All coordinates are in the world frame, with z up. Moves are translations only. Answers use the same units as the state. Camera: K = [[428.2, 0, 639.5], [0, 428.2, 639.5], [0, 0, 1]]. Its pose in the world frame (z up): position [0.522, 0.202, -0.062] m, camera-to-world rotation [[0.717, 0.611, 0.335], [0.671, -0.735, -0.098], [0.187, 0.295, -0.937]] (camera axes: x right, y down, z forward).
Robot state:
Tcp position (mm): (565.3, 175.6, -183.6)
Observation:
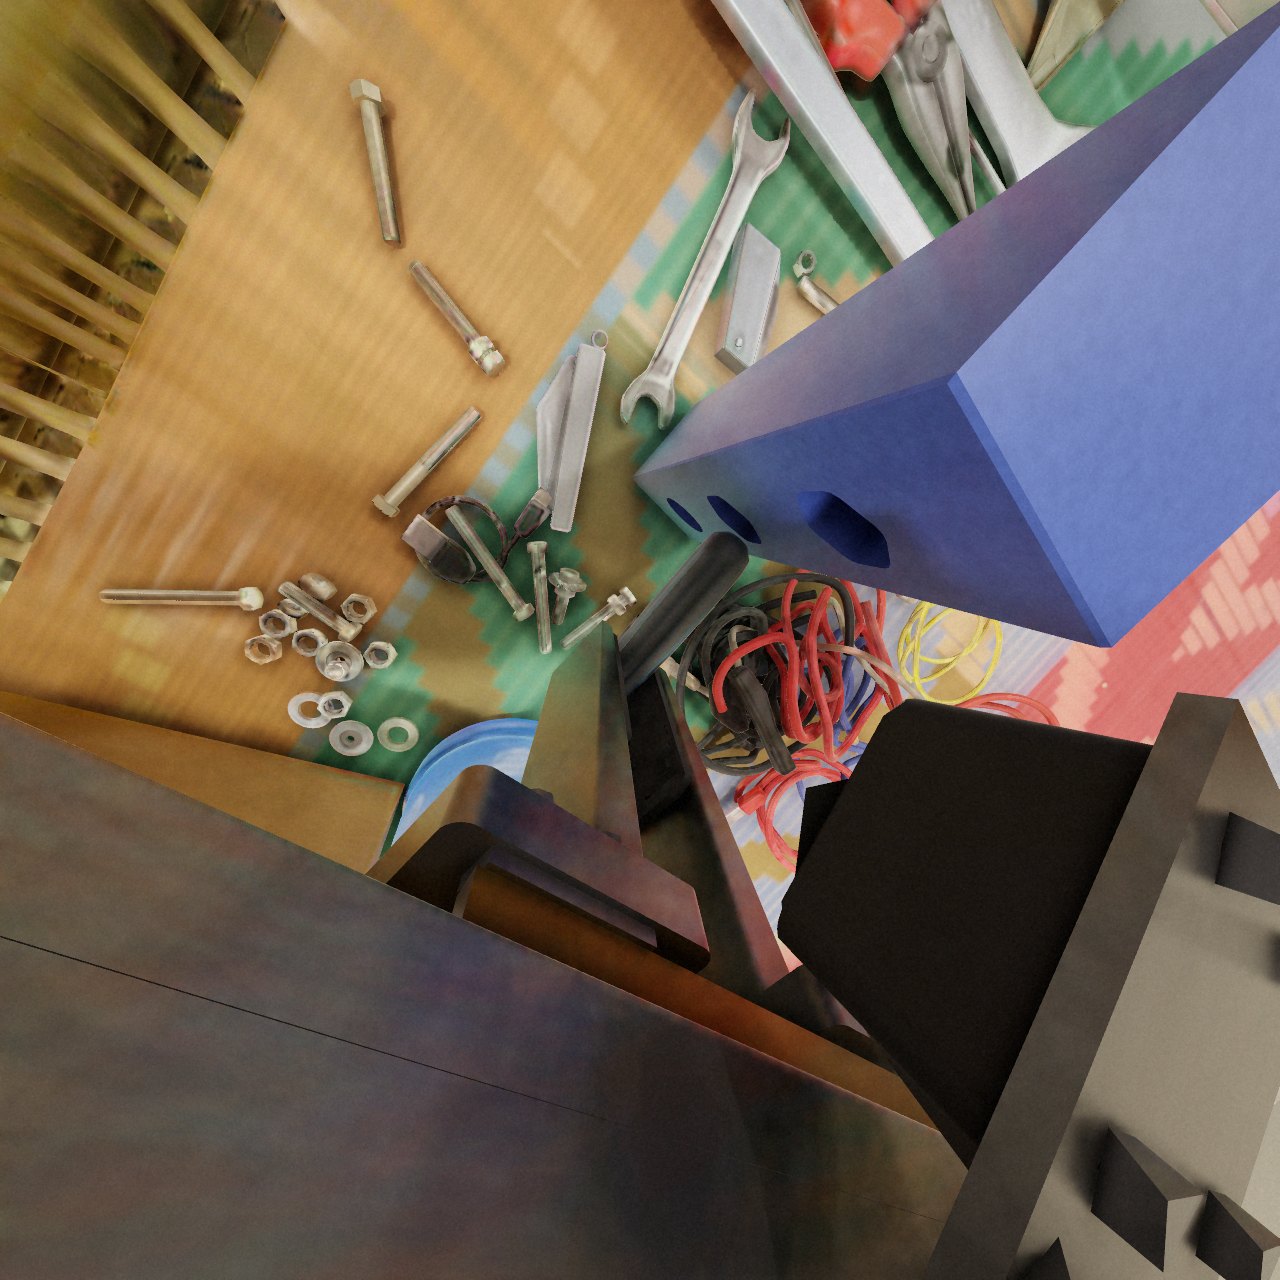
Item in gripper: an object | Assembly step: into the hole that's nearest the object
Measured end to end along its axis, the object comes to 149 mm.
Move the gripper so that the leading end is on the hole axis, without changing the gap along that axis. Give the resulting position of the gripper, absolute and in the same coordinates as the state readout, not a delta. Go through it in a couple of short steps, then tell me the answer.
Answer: Now at (565.3, 175.6, -183.6)
Move by (-3.1, 0.0, -5.3)
x: 565.3 - 3.1 = 562.2
y: 175.6 + 0.0 = 175.6
z: -183.6 - 5.3 = -188.9
=> (562.2, 175.6, -188.9)
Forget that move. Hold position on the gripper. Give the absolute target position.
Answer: (565.3, 175.6, -183.6)
